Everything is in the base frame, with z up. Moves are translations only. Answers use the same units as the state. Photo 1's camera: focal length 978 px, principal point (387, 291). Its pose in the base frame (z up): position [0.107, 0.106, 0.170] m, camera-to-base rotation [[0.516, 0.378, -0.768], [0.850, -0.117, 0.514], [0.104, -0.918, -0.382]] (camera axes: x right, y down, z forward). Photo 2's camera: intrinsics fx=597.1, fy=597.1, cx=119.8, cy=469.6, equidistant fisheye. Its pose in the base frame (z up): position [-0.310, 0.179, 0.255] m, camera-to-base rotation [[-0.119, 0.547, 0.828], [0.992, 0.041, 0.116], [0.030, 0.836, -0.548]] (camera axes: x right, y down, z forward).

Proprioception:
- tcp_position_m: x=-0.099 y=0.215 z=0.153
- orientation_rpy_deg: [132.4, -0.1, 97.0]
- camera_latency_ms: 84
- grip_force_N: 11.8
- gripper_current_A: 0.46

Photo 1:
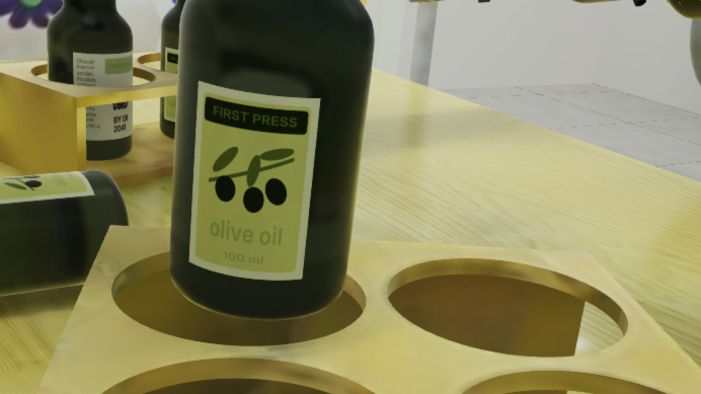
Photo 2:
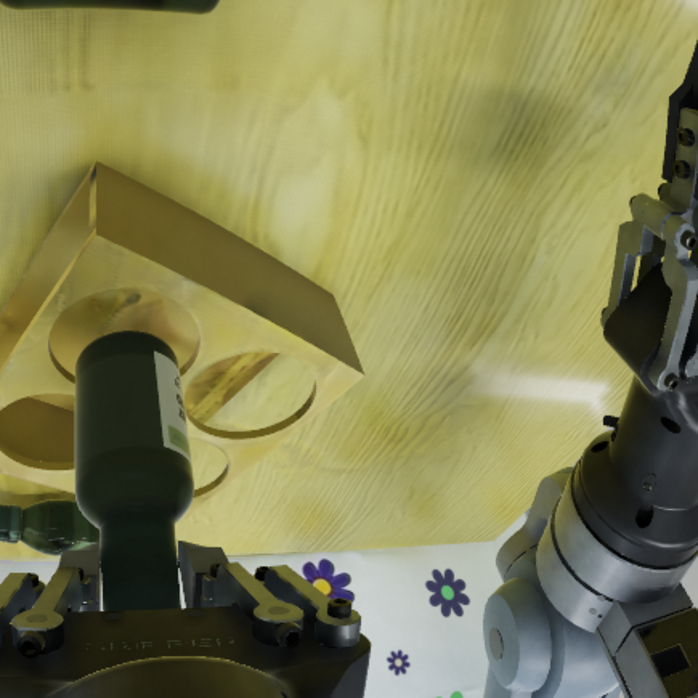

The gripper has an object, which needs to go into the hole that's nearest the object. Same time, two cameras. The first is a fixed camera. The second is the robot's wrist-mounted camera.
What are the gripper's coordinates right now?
x=-0.099 y=0.215 z=0.153

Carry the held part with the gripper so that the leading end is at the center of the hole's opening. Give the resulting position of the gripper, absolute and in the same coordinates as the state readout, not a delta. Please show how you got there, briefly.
Now at x=-0.099 y=0.215 z=0.153
Move by x=-0.007 y=-0.002 z=-0.003
x: -0.099 - 0.007 = -0.106
y: 0.215 - 0.002 = 0.213
z: 0.153 - 0.003 = 0.150
Answer: x=-0.106 y=0.213 z=0.150

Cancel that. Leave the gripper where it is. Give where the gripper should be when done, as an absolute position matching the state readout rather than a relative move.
x=-0.099 y=0.215 z=0.153
